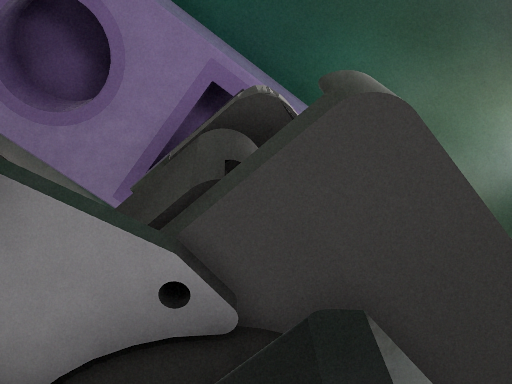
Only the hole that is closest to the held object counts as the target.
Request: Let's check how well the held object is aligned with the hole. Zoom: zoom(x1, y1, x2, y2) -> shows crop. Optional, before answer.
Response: zoom(70, 0, 380, 310)
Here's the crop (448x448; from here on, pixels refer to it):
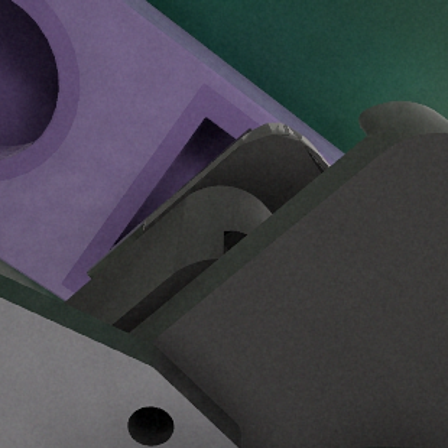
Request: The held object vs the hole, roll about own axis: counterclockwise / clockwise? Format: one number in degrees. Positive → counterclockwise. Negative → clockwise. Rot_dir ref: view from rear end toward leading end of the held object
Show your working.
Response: Across its leading end, its midline runs from (147, 325) to (307, 192)
Matched to the hole, that would run from (164, 338) to (290, 176)
So it's rolled about 12° clockwise
Final answer: -12
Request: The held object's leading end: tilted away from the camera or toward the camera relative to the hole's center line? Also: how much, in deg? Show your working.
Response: If it were straight, the held object would be seen about 19° from end-on
It's seen about 20° from end-on
Its rear end leans 20 - 19 = 1° away from the camera, so its leading end points toward the camera
Final answer: 1° toward
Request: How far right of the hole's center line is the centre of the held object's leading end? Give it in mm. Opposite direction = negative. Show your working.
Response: Leading end at (225, 260), hole at (212, 245)
Gap along the axis ≈ 21.0 mm
Pushed straight in, it lands at (227, 235)
Its miss has a component of 13.8 px right
Scale that way ≈ 3.72 px/mm
Offset = 13.8 / 3.72 = 3.7 mm
Final answer: 3.7
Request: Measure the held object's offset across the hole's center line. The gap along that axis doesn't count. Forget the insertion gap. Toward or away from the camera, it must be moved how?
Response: Away from the camera
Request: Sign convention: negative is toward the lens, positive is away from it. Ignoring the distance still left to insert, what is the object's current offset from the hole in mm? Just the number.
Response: -3.3
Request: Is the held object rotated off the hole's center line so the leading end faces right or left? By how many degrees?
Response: 1° left
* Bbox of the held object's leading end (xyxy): [88, 126, 360, 379]
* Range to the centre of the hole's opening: 21.0 cm
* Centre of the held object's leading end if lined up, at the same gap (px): (208, 271)
